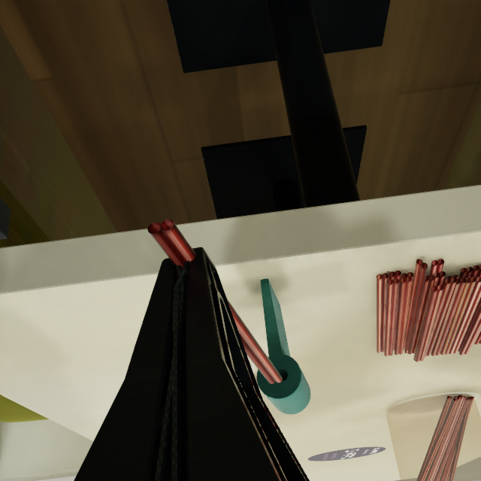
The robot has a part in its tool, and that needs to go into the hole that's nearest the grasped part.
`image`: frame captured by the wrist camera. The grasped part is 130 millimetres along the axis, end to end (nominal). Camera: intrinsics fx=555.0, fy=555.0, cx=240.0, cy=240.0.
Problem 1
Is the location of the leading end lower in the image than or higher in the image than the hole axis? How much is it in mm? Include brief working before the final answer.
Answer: Leading end at [275, 379], hole at [278, 375]
Gap along the axis ≈ 14.4 mm
Pushed straight in, it lands at [280, 387]
Its miss has a component of 12.1 px toward the bottom of the picture
Scale that way ≈ 2.31 px/mm
Offset = 12.1 / 2.31 = 5.2 mm
So: 5.2 mm lower

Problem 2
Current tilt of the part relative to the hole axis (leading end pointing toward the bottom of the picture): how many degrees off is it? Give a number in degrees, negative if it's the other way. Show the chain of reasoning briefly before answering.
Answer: Leading end at [275, 379]
50 mm back along its center line: [247, 342]
If it were straight, that would be at [250, 344]
The difference has a component of 2.0 px toward the top of the picture
At about 2.92 px/mm, that's 2.0 / 2.92 = 0.7 mm
Its tail end leans asin(0.7 / 50) = 1° that way, so its leading end points toward the bottom of the picture
So: 1

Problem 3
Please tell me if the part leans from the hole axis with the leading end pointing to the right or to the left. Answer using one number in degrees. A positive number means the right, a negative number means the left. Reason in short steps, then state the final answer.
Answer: Leading end at [275, 379]
50 mm back along its center line: [247, 342]
If it were straight, that would be at [250, 344]
The difference has a component of 2.8 px to the left
At about 2.95 px/mm, that's 2.8 / 2.95 = 0.9 mm
Its tail end leans asin(0.9 / 50) = 1° that way, so its leading end points to the right
So: 1

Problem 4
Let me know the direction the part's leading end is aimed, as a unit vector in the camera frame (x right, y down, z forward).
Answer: [0.24, 0.46, 0.85]

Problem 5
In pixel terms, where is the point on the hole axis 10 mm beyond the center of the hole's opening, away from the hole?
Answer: [274, 370]
